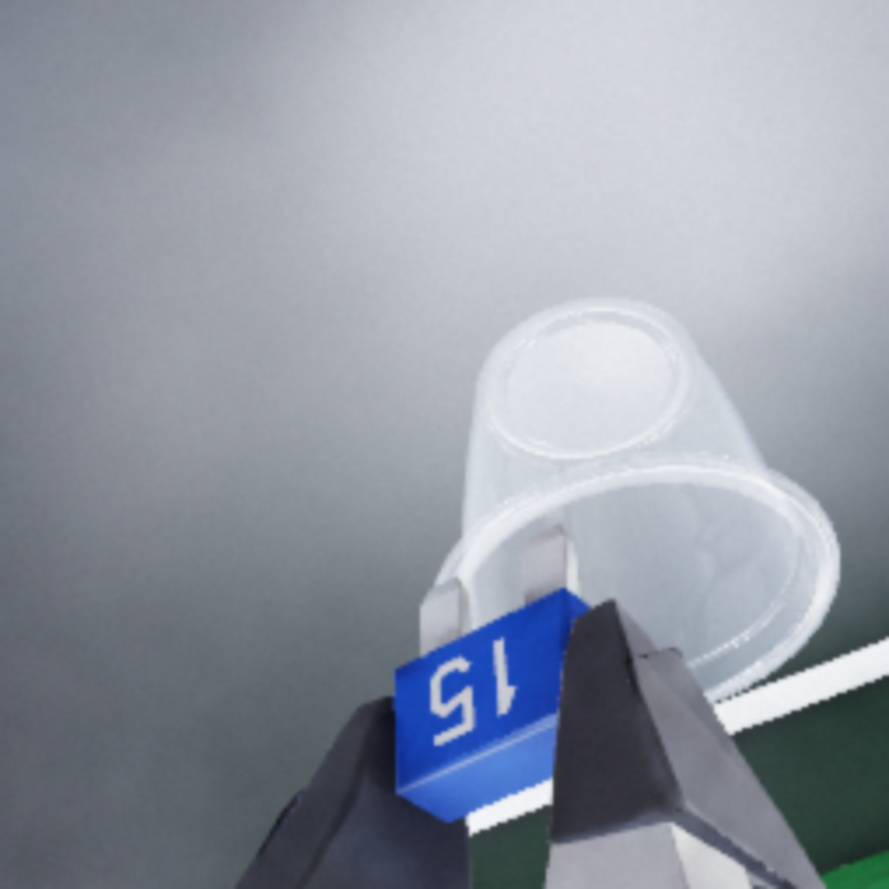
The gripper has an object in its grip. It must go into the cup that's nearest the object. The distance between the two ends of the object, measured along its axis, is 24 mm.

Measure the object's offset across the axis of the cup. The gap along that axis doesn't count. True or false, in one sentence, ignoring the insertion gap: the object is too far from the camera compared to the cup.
False, it is not too far from the camera.
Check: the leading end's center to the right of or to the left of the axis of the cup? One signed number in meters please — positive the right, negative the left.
-0.0131
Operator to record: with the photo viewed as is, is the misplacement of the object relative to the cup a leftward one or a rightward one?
Leftward
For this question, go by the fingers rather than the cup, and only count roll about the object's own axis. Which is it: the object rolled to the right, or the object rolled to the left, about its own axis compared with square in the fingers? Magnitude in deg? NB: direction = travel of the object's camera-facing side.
0°
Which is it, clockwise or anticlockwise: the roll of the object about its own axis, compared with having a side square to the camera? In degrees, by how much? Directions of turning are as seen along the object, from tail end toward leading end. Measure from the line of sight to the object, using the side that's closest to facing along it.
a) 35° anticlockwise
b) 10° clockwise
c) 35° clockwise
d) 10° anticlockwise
a
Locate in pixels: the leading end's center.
(493, 557)
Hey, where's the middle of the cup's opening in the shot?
(636, 608)
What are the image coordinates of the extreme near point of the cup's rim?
(620, 489)
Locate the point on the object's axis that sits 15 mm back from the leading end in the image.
(502, 688)
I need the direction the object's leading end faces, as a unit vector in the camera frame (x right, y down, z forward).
[-0.03, -0.80, 0.60]
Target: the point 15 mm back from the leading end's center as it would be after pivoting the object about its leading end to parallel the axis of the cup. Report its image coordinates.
(512, 683)
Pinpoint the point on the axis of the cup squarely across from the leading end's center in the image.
(647, 657)
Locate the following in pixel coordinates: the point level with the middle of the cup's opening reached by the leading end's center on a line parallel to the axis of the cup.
(486, 506)
